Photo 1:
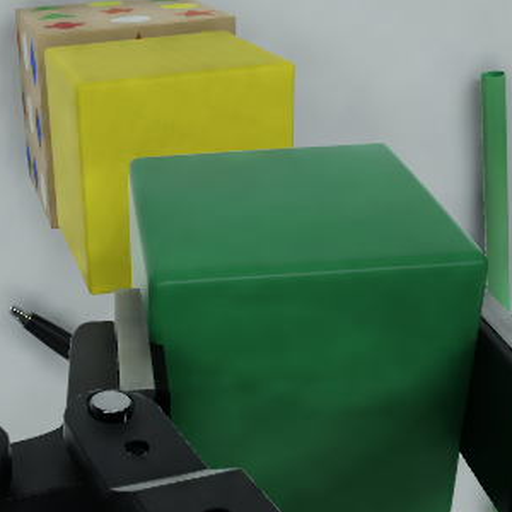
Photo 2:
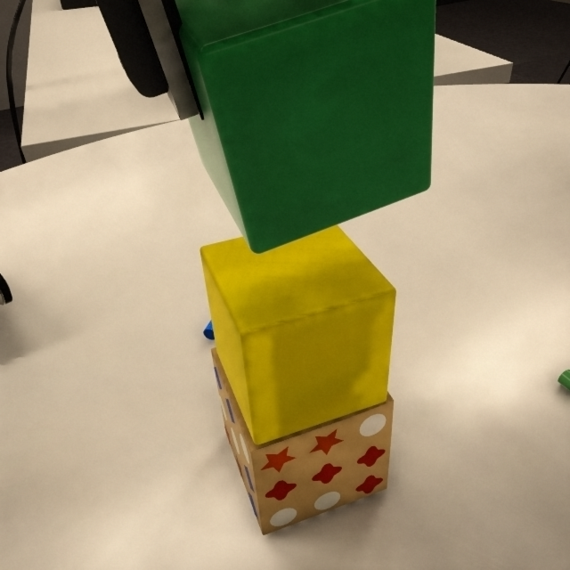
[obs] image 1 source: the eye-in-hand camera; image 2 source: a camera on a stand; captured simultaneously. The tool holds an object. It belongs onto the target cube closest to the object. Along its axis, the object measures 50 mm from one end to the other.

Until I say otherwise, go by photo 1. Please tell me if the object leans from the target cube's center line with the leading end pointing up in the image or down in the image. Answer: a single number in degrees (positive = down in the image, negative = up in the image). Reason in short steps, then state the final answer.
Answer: Leading end at (254,263)
50 mm back along its center line: (313,409)
If it were straight, that would be at (363,381)
The difference has a component of 25.8 px down in the image
At about 5.81 px/mm, that's 25.8 / 5.81 = 4.4 mm
Its tail end leans asin(4.4 / 50) = 5° that way, so its leading end points up in the image
Answer: -5
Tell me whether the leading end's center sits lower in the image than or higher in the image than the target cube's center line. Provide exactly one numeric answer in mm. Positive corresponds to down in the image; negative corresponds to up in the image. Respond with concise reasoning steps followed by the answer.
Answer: Leading end at (254,263), target cube at (190,183)
Gap along the axis ≈ 33.2 mm
Pushed straight on, it lands at (206,211)
Its miss has a component of 29.6 px down in the image
Scale that way ≈ 4.22 px/mm
Offset = 29.6 / 4.22 = 7.0 mm
Answer: 7.0
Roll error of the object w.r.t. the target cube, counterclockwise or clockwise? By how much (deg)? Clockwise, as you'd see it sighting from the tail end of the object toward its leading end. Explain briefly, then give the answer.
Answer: Across its leading end, its midline runs from (131,271) to (377,256)
Matched to the target cube, that would run from (131,271) to (377,255)
So it's rolled about 0°
Answer: 0°
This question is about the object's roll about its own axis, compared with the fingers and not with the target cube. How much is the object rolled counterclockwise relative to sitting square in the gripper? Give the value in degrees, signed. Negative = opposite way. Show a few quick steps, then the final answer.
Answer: Across its leading end, its midline runs from (131,271) to (377,256)
Square in the fingers, that would run from (131,267) to (376,259)
So it's rolled about 2° counterclockwise
Answer: 2
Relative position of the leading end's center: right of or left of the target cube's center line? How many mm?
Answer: right, 4.1 mm
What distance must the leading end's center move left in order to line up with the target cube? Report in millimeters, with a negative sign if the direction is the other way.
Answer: 4.1
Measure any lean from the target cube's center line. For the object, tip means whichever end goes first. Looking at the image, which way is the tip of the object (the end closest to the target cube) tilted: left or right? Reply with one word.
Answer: right
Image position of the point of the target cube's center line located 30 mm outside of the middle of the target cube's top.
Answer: (231,226)
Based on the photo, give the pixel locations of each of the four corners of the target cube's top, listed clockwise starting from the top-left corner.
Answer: (74,83), (297,61), (293,271), (89,298)
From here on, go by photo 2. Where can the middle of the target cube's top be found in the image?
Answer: (291,265)
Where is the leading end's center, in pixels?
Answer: (308,177)
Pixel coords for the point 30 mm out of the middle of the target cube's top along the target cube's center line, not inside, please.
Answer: (287,180)
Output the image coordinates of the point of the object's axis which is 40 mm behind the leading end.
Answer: (285,29)
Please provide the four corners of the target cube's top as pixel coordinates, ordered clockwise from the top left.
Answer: (197,245), (329,213), (399,289), (240,334)
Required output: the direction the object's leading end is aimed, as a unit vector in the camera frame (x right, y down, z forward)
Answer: [0.16, 0.71, 0.69]
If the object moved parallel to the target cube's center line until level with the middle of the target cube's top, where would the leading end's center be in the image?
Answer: (310,274)
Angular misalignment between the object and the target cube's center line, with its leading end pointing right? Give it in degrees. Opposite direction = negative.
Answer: 7
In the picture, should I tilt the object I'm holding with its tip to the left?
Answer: Yes
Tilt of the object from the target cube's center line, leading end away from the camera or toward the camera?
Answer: away
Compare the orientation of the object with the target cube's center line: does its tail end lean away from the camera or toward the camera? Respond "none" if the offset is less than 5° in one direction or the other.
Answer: toward
